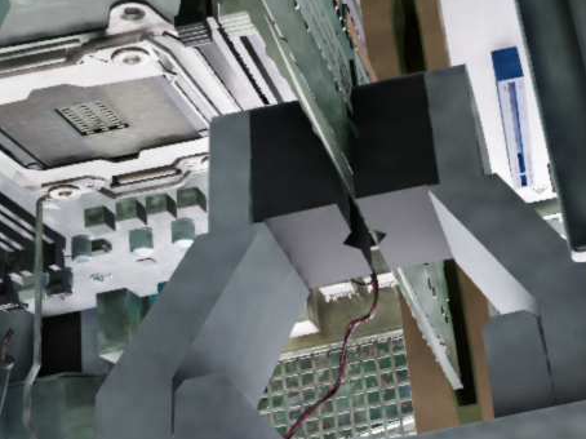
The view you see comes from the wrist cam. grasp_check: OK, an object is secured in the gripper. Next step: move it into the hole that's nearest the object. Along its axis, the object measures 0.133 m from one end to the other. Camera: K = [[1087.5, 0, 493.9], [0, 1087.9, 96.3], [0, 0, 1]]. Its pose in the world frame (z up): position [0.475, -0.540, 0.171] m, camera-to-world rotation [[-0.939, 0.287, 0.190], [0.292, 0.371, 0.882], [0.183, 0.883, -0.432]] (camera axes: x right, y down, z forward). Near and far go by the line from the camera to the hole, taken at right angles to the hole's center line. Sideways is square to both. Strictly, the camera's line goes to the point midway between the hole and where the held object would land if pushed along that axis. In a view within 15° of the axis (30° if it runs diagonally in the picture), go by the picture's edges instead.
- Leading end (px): (446, 307)
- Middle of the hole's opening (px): (449, 315)
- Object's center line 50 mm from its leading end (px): (387, 178)
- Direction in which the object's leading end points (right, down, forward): [0.13, 0.53, 0.84]
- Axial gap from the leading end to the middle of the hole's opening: 4.5 mm
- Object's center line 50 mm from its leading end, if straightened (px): (405, 217)
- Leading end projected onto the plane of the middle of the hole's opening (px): (449, 313)

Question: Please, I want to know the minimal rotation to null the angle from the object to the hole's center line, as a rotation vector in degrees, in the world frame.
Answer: [-7, 2, -2]

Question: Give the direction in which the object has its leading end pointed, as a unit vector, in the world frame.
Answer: [0.19, 0.97, 0.13]

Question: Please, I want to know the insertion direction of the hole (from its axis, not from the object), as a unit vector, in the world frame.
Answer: [0.22, 0.98, 0.00]

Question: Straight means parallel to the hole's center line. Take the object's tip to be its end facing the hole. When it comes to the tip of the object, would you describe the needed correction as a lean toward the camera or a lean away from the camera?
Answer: Away

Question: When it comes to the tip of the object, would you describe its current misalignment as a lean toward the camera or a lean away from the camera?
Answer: Toward
